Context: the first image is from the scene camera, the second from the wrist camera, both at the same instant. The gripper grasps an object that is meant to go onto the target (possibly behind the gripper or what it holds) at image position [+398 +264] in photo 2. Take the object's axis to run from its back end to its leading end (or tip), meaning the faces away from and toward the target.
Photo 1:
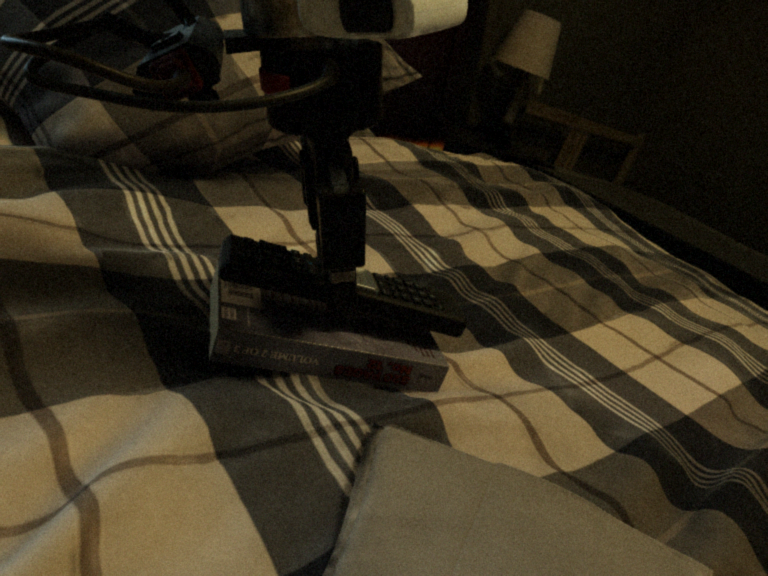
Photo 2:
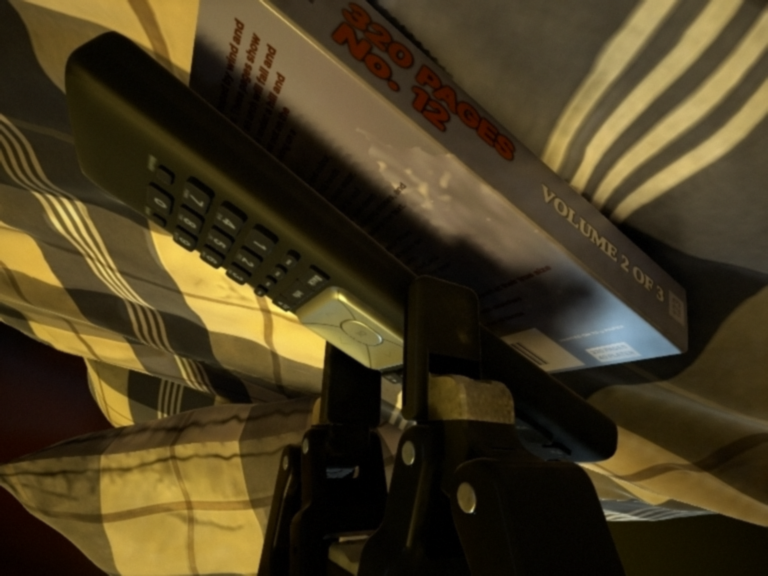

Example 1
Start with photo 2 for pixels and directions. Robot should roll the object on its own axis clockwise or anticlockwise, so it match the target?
anticlockwise
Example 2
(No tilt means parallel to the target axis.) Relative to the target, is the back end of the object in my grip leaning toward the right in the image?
No
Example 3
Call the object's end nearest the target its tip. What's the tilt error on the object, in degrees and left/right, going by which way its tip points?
2° right
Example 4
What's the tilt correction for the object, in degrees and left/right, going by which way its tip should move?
2° left
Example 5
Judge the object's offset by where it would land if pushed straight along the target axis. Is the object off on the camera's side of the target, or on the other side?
the camera's side
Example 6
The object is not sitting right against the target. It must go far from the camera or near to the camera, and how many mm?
Far from the camera, by 7 mm.
